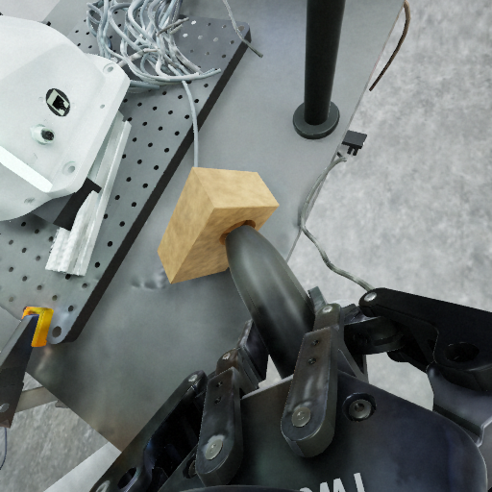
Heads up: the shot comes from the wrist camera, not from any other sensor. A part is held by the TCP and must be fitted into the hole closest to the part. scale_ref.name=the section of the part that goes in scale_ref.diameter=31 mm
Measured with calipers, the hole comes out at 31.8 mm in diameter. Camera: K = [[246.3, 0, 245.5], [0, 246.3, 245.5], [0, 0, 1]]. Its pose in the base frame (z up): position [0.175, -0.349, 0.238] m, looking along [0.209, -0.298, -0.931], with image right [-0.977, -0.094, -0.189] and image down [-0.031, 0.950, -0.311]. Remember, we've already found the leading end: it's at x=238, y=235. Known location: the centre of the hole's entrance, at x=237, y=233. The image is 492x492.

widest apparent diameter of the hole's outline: 41 px
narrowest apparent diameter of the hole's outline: 17 px
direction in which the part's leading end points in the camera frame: [-0.43, -0.76, 0.49]
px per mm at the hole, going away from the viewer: 0.5
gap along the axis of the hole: 2.5 mm
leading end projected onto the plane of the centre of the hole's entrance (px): x=237, y=232
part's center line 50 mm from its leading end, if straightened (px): x=270, y=292
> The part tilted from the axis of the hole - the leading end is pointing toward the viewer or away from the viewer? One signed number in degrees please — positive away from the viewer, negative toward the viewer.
8
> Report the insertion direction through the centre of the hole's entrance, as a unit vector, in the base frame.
[0.55, -0.83, 0.00]
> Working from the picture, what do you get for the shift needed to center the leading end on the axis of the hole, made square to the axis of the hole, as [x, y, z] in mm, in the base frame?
[-0.1, -0.1, -0.6]
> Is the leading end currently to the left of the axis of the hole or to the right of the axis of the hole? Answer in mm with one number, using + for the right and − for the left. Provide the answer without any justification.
-0.2
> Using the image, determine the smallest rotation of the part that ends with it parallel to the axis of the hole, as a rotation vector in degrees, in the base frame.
[-7, -4, 0]
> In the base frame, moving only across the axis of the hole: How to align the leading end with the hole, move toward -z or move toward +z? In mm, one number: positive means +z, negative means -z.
-0.6
